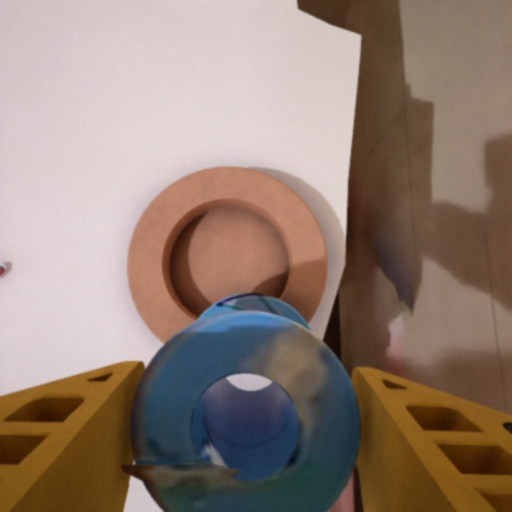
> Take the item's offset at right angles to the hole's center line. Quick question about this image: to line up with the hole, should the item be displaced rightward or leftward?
It should be displaced leftward.

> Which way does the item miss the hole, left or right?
right

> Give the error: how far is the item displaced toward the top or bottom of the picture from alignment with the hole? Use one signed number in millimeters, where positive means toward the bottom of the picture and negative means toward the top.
+42.1 mm

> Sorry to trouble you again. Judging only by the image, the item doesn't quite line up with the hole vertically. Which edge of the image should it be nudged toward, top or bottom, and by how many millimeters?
Top, 42.1 mm

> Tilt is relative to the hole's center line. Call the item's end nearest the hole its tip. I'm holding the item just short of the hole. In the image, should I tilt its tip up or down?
Down

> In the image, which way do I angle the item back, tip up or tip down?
Tip down

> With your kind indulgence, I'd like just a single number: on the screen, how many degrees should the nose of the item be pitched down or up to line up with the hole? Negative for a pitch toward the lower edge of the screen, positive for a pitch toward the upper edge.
-6°
